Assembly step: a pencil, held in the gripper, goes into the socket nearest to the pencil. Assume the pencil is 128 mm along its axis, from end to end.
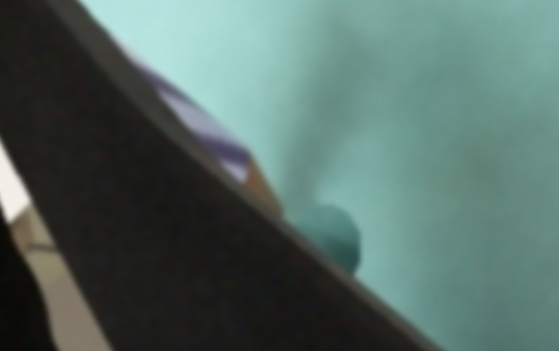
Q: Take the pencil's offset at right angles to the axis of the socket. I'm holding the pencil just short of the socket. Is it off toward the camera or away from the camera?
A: It's off away from the camera.
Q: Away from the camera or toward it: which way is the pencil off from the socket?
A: away
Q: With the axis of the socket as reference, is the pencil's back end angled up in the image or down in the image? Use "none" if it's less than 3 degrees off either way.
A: Up
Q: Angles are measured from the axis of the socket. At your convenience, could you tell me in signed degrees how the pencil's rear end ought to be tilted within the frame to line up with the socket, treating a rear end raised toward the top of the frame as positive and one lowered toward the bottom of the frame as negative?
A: -12°
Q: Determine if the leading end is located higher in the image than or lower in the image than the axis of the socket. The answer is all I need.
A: Higher
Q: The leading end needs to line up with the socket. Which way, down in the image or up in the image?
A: Down
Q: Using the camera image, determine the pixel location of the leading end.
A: (271, 216)
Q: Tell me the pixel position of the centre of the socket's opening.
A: (321, 251)
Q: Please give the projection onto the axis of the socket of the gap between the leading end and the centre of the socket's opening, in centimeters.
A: 0.29 cm
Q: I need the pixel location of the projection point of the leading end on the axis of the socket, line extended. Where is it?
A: (299, 242)
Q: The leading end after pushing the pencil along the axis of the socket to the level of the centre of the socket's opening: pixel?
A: (292, 225)
